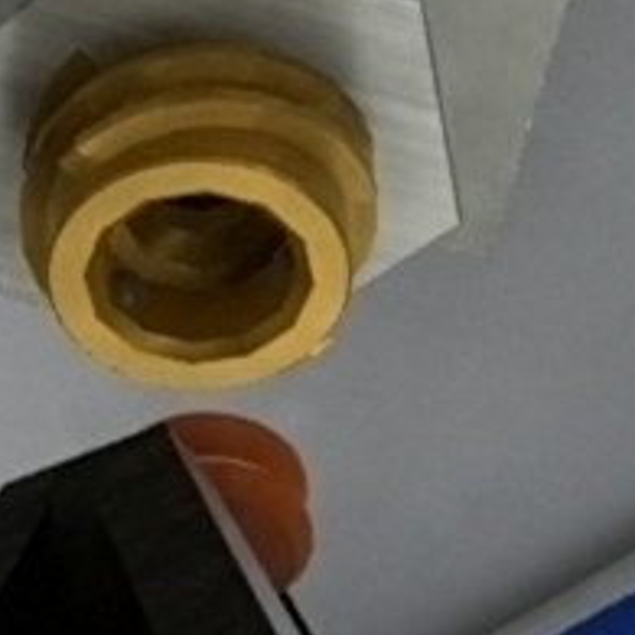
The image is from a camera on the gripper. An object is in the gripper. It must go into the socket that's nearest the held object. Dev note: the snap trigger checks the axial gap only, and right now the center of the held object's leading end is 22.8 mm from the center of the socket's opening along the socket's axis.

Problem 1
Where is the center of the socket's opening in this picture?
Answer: (199, 278)

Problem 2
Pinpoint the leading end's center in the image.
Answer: (201, 474)

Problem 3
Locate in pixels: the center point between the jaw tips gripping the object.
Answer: (176, 533)

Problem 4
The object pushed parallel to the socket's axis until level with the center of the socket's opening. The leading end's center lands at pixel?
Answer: (199, 219)

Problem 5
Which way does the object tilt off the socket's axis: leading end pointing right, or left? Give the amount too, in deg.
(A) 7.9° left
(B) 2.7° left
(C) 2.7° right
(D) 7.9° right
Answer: B

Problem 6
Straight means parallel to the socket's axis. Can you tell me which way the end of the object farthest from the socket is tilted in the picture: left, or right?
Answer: Right

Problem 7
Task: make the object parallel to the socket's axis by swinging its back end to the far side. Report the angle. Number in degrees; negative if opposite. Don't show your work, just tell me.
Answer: 1.4

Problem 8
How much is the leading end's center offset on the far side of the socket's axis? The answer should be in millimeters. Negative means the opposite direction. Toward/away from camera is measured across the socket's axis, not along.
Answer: -5.0
